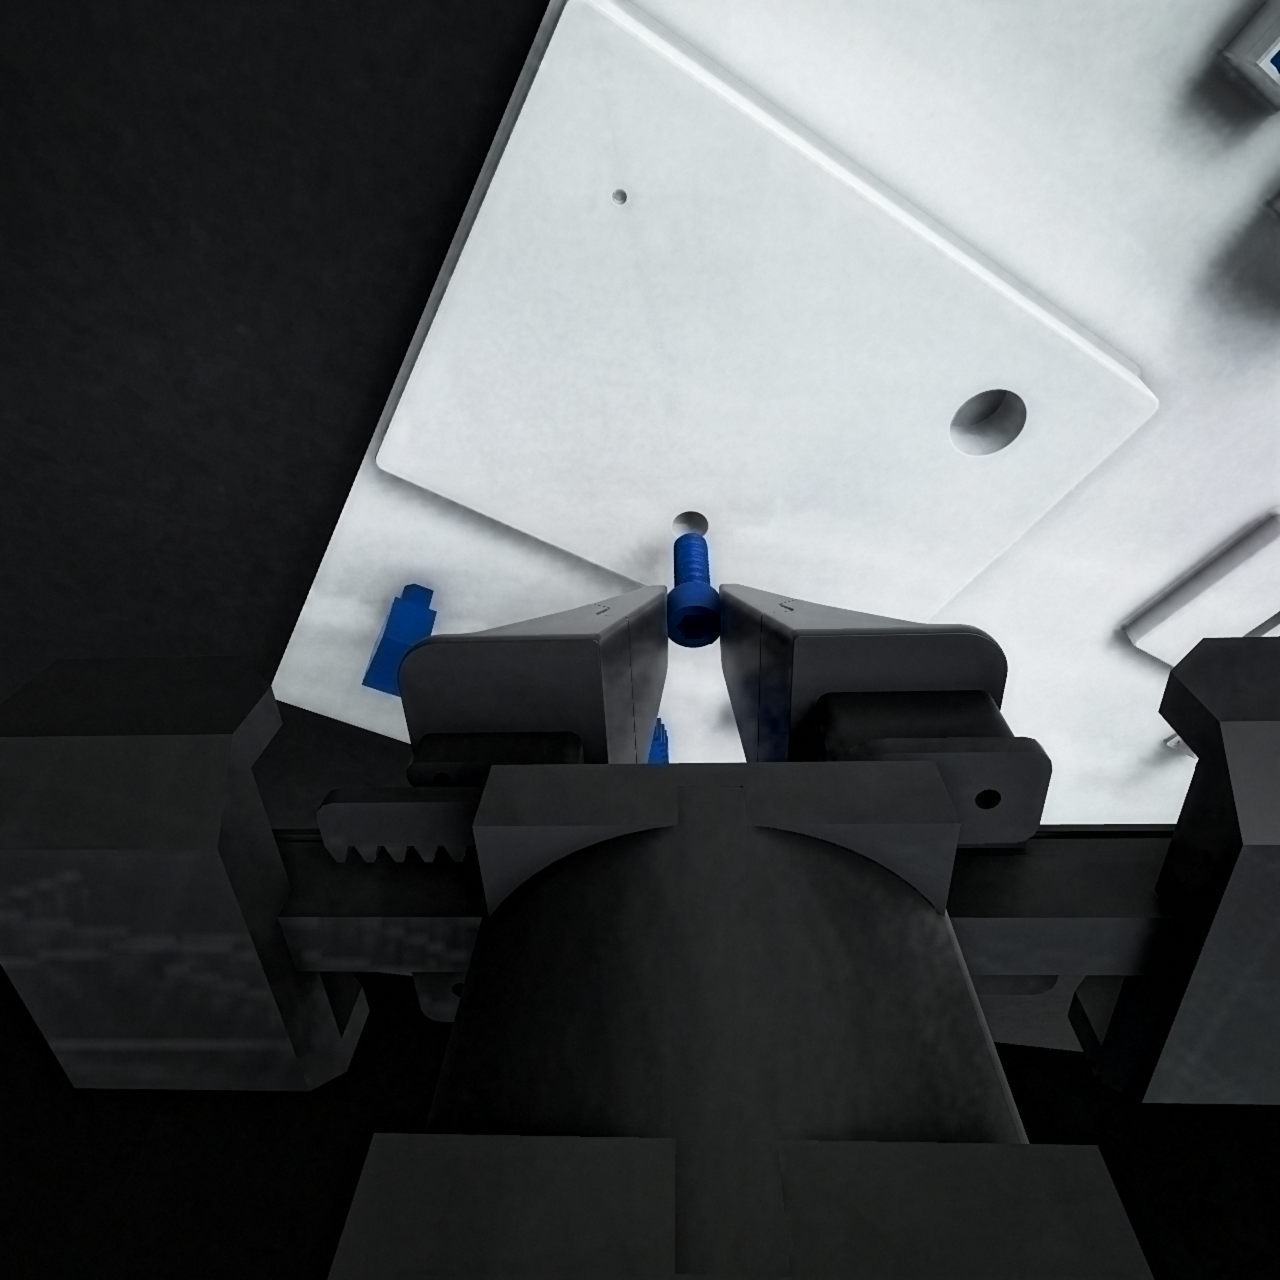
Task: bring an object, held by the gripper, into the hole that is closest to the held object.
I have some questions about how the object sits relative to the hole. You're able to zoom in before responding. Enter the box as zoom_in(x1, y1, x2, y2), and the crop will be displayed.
zoom_in(580, 460, 800, 680)
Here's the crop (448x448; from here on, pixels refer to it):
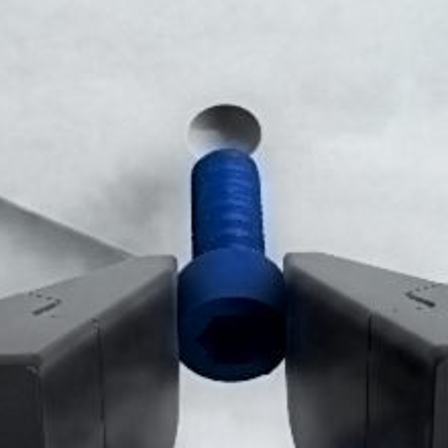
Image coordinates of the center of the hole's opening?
(224, 135)
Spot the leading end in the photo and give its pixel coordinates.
(225, 176)
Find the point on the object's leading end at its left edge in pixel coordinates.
(190, 178)
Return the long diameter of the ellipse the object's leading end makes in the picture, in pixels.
69 px
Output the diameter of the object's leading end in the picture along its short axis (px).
55 px
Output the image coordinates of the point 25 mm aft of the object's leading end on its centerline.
(231, 320)
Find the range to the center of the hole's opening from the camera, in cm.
21.7 cm
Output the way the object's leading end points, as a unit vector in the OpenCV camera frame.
[0.02, -0.69, 0.72]
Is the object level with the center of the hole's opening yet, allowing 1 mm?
no
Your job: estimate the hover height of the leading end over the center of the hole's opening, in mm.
14 mm
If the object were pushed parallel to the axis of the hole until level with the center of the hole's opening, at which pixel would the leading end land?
(219, 106)
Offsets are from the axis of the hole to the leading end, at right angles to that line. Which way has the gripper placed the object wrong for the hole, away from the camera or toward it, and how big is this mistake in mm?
Toward the camera, 4 mm.
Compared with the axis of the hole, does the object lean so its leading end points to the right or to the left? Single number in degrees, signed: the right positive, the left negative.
1
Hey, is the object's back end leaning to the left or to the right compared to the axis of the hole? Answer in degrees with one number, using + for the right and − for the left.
-1
